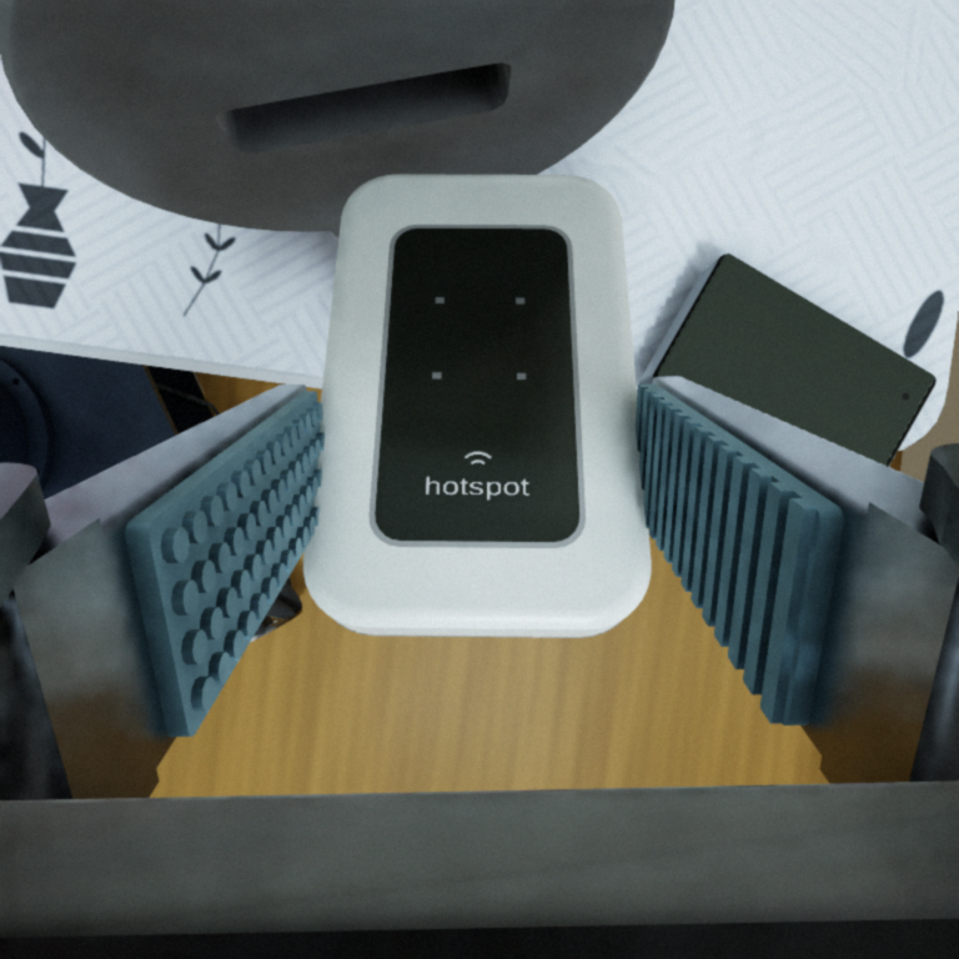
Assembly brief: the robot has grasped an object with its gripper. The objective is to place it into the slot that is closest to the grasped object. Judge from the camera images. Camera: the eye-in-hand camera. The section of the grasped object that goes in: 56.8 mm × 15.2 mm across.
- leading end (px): (481, 195)
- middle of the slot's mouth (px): (368, 110)
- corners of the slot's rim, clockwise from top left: (209, 113), (513, 59), (506, 108), (239, 155)
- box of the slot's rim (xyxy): [209, 59, 513, 155]
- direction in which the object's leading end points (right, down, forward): [0.01, -0.93, 0.36]
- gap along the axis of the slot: 17.0 mm
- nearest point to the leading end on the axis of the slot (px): (384, 194)
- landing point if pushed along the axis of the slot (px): (466, 116)

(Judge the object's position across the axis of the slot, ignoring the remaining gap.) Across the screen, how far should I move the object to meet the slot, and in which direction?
19.8 mm to the left

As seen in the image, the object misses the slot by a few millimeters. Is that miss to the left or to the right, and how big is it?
To the right, 19.8 mm

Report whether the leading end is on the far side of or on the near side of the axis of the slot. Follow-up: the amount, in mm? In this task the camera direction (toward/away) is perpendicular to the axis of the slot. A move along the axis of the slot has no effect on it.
9.5 mm to the far side

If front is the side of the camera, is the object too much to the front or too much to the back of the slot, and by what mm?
Too much to the back, 9.5 mm.

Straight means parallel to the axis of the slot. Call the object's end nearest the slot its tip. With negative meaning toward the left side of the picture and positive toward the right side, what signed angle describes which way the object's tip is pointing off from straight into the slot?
+11°

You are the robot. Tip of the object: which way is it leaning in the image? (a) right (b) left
a

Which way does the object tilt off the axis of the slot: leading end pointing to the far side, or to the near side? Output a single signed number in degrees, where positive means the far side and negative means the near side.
23

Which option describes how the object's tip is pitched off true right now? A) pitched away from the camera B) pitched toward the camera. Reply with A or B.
A
